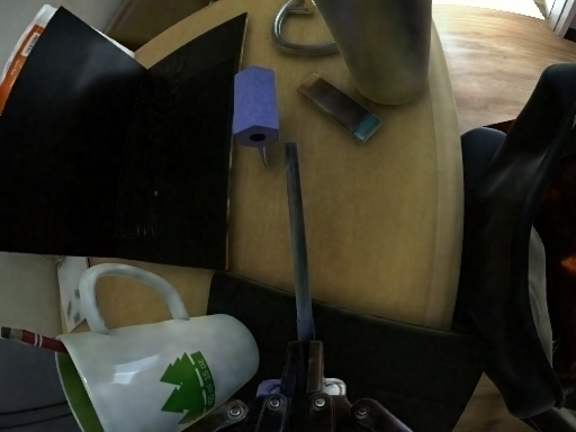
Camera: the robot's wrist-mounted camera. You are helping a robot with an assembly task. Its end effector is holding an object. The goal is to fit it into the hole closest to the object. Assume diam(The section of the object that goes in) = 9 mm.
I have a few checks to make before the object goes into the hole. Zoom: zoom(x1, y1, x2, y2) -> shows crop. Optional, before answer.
zoom(230, 100, 360, 230)
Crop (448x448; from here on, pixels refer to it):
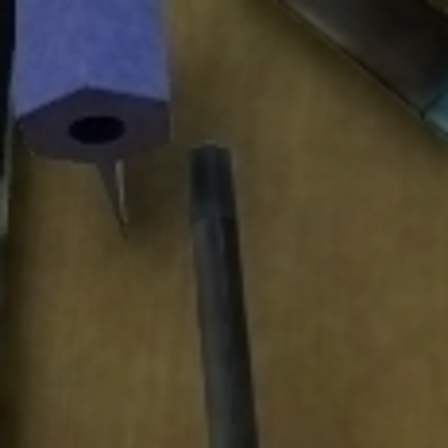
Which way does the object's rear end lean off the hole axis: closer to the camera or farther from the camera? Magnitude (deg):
0°
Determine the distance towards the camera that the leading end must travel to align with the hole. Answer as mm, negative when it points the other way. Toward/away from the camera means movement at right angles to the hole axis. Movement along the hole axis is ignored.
-7.5
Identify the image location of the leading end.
(207, 151)
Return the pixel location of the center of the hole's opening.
(96, 129)
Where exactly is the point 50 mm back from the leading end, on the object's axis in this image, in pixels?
(230, 409)
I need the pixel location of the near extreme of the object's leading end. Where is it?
(208, 140)
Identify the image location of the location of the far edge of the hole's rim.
(99, 143)
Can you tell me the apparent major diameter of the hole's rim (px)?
59 px
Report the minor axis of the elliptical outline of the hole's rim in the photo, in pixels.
28 px
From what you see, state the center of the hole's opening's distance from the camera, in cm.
17.9 cm
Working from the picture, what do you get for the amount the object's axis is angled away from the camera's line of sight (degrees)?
63°
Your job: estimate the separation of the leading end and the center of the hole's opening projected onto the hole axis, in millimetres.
10.7 mm
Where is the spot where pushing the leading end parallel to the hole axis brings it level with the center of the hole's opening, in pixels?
(202, 103)
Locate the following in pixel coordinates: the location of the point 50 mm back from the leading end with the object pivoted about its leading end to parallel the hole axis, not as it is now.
(232, 409)
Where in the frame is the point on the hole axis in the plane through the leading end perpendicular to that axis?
(99, 176)
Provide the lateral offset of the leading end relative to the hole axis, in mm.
22.8 mm
